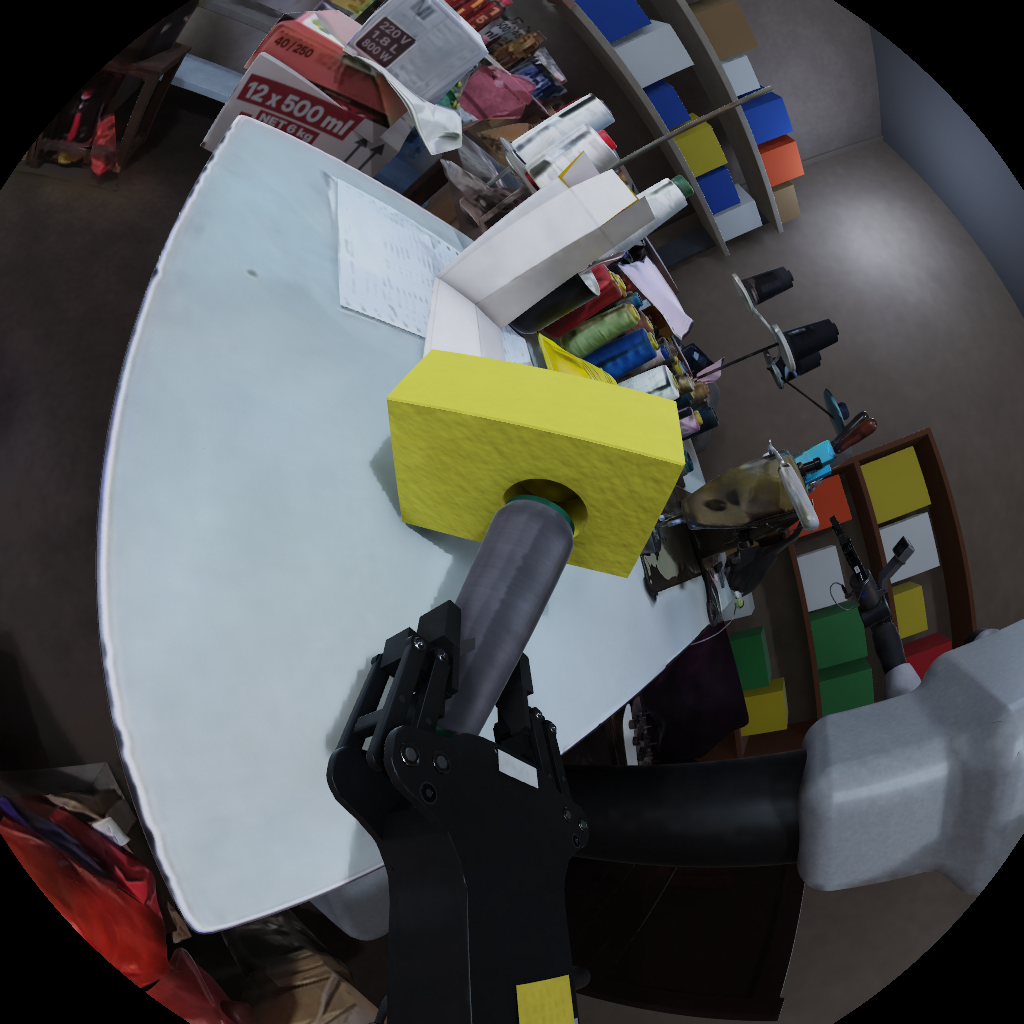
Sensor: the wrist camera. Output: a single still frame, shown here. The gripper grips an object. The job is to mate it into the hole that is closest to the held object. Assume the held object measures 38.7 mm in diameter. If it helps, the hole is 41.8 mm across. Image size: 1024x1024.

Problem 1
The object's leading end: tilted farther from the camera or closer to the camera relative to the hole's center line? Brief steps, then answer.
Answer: If it were straight, the object would be seen about 47° from end-on
It's seen about 55° from end-on
Its rear end leans 55 - 47 = 8° farther from the camera, so its leading end points closer to the camera
So: closer
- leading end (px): (539, 520)
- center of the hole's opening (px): (543, 512)
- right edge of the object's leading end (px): (573, 534)
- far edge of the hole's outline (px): (536, 540)
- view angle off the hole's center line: 46 degrees
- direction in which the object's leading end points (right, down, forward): [0.38, -0.73, 0.56]
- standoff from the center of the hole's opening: 6.1 mm
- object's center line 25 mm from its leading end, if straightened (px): (527, 562)
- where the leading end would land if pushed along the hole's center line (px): (541, 511)
